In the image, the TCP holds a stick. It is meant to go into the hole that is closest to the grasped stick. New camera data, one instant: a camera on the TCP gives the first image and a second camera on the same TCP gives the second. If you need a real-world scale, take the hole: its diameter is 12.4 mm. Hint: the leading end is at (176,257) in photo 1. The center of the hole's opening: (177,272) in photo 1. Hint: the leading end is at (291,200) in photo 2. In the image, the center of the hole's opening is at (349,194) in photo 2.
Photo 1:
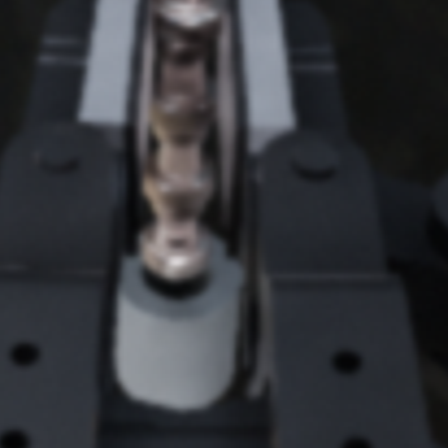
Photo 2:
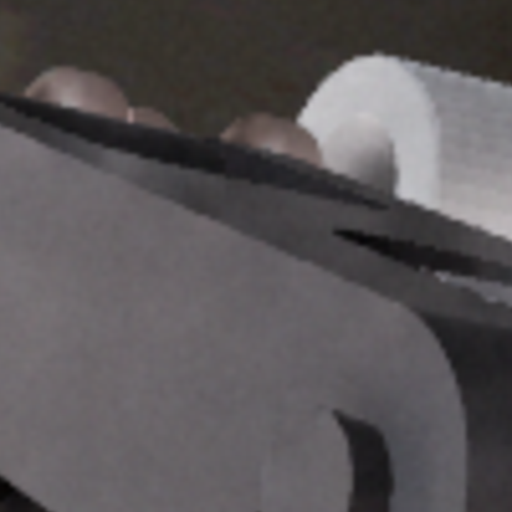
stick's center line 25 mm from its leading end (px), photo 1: (179,147)
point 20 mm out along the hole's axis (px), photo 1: (180,191)
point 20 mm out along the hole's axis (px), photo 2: (121,147)
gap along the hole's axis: 6 mm
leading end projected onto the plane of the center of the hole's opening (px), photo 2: (354,213)
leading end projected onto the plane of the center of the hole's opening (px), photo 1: (175,279)
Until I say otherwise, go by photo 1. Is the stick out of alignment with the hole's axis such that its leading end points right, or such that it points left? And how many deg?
0 deg
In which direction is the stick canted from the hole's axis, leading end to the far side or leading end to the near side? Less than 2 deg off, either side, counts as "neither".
neither
